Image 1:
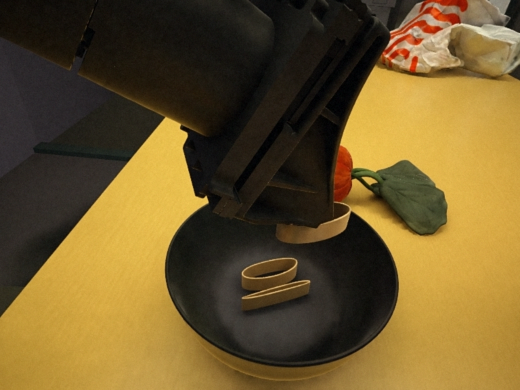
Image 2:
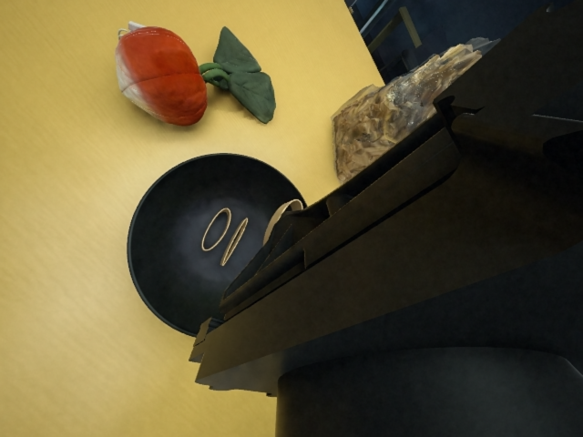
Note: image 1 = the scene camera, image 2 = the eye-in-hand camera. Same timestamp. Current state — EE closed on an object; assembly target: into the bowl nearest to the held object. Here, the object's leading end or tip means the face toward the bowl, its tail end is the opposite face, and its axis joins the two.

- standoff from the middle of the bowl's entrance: 29.8 mm
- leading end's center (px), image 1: (311, 230)
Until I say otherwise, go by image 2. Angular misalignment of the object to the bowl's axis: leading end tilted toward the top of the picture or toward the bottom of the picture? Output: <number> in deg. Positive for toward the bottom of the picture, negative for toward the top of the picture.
-1
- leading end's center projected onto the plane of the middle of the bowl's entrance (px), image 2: (265, 232)
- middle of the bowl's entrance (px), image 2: (247, 237)
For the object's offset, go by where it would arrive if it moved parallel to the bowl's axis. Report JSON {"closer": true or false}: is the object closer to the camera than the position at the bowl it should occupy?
{"closer": false}
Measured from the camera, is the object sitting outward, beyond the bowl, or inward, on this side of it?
Outward
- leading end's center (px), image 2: (278, 228)
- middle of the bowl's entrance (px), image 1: (281, 251)
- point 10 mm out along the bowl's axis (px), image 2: (250, 237)
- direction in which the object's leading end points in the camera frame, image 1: [-0.06, 0.80, 0.60]
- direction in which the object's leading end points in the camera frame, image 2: [-0.55, 0.15, 0.82]
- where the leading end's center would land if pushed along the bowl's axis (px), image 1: (305, 260)
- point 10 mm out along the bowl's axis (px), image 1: (282, 241)
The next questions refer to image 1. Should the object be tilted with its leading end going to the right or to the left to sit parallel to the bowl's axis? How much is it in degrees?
right, 1°
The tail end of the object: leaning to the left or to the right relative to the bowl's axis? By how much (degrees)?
right, 1°
